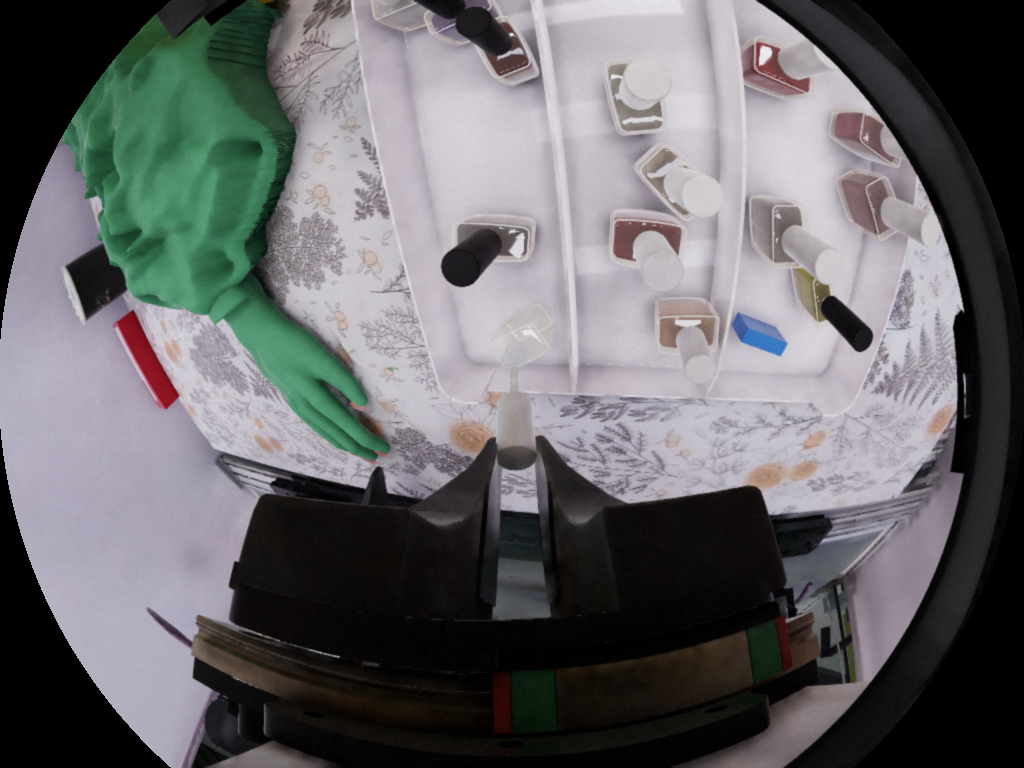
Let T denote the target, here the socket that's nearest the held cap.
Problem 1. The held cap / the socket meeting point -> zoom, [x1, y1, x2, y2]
[450, 320, 550, 420]
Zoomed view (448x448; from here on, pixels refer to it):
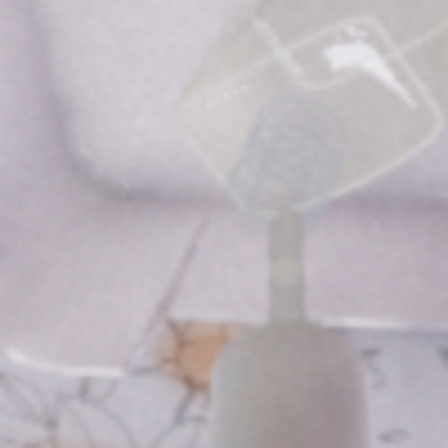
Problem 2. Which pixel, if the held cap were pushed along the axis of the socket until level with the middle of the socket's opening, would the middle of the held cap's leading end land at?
(288, 205)
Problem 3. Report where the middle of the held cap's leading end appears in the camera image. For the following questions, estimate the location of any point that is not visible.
(284, 213)
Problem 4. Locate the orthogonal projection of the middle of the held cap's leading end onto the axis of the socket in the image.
(270, 210)
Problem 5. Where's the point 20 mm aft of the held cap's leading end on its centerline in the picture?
(288, 332)
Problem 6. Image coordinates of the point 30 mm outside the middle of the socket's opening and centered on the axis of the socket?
(203, 376)
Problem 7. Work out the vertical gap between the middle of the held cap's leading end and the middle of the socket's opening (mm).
2
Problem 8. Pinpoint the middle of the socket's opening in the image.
(274, 201)
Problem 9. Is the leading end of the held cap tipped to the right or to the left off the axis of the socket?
Left
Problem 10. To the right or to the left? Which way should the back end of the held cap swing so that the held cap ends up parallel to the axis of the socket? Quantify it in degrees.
13.4° left
